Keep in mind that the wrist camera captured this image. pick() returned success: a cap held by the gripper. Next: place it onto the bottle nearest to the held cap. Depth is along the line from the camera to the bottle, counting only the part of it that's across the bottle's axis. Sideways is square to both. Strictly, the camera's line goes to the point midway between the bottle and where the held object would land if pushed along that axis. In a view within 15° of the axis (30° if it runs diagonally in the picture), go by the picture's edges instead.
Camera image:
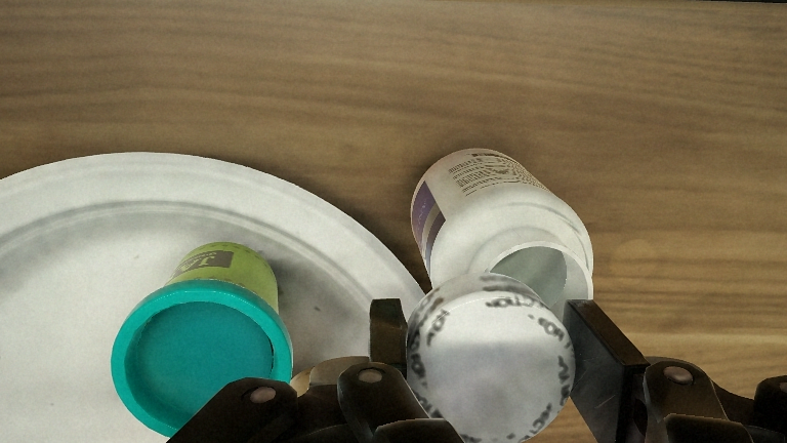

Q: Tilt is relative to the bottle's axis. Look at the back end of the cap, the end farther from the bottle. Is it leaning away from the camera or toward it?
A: Toward it
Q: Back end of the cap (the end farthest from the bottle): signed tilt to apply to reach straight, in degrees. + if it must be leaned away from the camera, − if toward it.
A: 5°
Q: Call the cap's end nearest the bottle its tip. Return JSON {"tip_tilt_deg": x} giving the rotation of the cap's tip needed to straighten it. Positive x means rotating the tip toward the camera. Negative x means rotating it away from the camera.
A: {"tip_tilt_deg": 5}
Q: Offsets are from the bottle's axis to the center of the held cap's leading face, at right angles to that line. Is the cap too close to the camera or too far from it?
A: Too far
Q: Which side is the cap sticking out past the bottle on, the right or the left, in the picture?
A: left
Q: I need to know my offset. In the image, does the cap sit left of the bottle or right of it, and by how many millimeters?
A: Left of it, 17.6 mm
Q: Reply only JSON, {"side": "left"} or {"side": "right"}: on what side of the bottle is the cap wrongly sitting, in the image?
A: {"side": "left"}
